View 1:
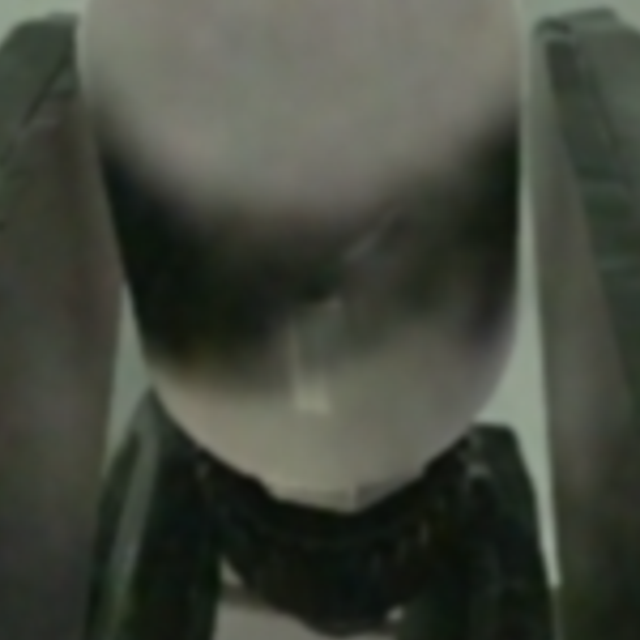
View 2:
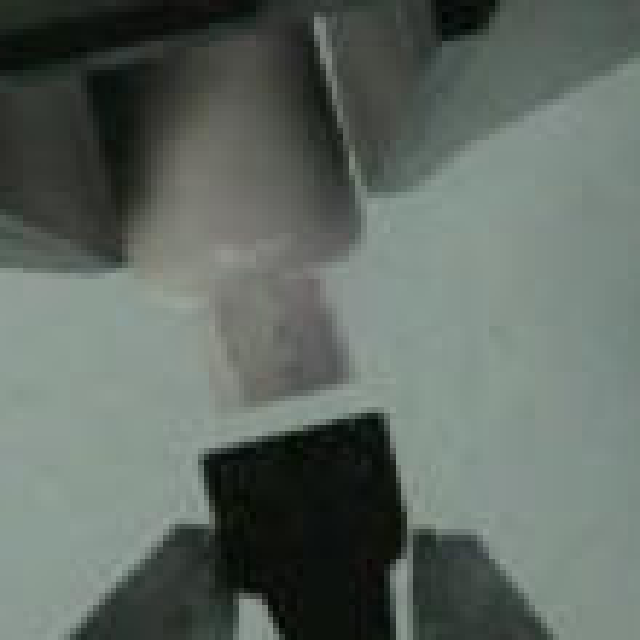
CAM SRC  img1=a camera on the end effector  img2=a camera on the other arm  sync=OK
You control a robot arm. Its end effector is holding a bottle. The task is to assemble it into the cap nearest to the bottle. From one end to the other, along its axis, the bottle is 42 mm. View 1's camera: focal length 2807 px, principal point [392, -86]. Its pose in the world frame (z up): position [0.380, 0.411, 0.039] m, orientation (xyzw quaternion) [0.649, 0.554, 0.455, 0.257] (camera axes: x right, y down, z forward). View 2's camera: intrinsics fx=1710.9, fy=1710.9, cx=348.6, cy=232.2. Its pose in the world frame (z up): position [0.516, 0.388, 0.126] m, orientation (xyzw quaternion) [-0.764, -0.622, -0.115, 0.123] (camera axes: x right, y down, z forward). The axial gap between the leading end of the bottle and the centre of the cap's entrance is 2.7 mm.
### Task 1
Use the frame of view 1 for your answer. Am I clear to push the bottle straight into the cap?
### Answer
Yes. It's lined up and straight, so guide it straight in.
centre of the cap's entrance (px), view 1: [331, 428]
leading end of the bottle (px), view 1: [338, 414]
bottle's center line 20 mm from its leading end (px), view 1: [321, 242]
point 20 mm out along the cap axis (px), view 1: [321, 261]
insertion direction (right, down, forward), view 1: [0.01, 0.58, 0.82]
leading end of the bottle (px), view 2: [288, 399]
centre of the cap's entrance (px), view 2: [290, 431]
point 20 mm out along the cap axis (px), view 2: [235, 199]
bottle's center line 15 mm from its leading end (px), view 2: [243, 225]
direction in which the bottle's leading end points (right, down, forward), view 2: [0.25, 0.96, -0.09]
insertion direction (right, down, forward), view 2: [0.24, 0.97, -0.09]
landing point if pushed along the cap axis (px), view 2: [295, 430]
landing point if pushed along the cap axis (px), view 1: [339, 434]
